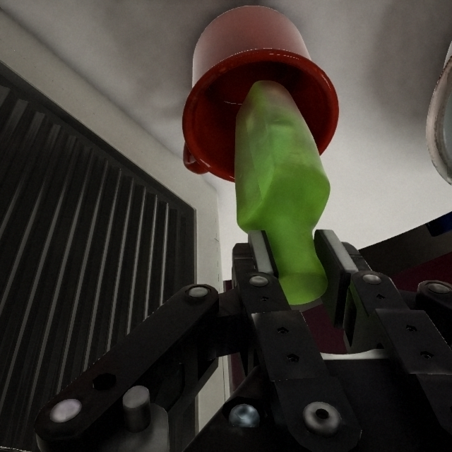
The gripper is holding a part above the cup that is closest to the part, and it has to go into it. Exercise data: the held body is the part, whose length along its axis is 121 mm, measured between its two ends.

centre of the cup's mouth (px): (260, 128)
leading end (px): (262, 106)
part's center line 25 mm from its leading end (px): (267, 132)
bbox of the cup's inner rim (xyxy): [189, 59, 331, 181]
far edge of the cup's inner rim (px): (271, 179)
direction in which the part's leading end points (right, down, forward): [-0.05, -0.73, 0.68]
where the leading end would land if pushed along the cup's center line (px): (262, 104)
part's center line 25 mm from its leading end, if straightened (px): (268, 133)

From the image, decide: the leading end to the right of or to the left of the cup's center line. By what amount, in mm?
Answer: 3.3 mm right

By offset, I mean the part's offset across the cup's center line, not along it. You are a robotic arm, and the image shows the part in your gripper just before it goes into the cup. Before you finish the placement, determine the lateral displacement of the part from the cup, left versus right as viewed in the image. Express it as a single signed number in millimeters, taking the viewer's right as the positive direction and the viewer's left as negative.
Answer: +3.3 mm

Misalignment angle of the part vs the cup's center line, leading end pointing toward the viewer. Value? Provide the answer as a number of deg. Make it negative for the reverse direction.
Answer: -1.0

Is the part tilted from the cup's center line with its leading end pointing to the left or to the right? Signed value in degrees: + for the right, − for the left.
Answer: 0.2

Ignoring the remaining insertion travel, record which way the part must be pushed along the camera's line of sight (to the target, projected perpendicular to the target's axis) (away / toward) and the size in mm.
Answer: Away, 15.4 mm

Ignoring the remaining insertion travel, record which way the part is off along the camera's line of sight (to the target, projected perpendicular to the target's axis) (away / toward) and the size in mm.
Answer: Toward, 15.4 mm
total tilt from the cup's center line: 1.1°
